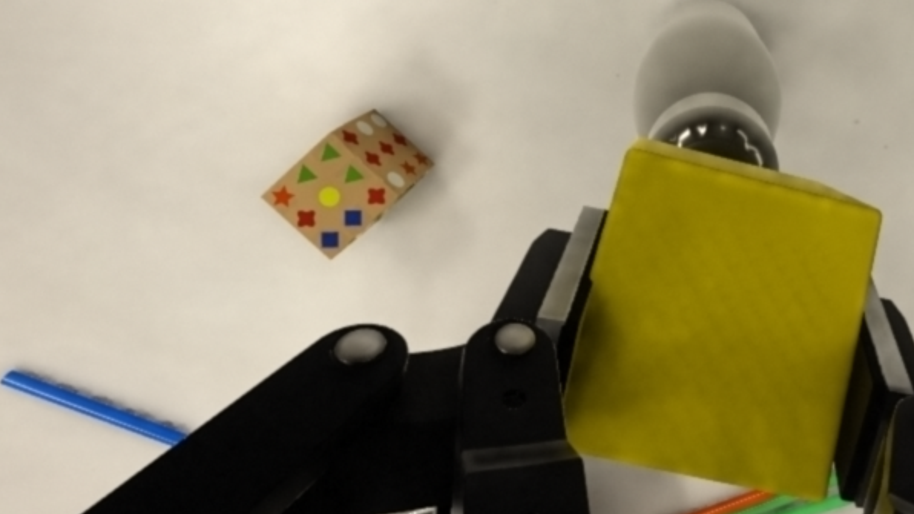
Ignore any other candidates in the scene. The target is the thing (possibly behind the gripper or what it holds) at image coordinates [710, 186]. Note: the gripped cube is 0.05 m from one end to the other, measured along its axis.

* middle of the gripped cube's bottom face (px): (705, 258)
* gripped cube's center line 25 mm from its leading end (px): (713, 284)
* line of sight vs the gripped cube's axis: 12°
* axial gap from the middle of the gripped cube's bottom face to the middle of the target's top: 30 mm
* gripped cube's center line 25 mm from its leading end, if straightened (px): (706, 315)
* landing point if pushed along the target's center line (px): (705, 209)
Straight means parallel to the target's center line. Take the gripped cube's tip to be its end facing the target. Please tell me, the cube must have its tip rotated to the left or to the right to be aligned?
To the right.
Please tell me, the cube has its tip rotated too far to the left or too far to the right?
Too far to the left.
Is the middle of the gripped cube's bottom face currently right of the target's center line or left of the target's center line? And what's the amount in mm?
2 mm left
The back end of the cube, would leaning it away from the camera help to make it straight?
Yes
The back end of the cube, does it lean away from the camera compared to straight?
No
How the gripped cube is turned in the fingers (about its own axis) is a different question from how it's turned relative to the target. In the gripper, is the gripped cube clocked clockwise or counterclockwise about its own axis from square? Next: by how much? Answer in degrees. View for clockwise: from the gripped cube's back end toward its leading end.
2° clockwise
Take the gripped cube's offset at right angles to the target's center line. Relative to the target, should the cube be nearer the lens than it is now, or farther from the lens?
Nearer
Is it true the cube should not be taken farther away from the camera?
Yes
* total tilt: 15°
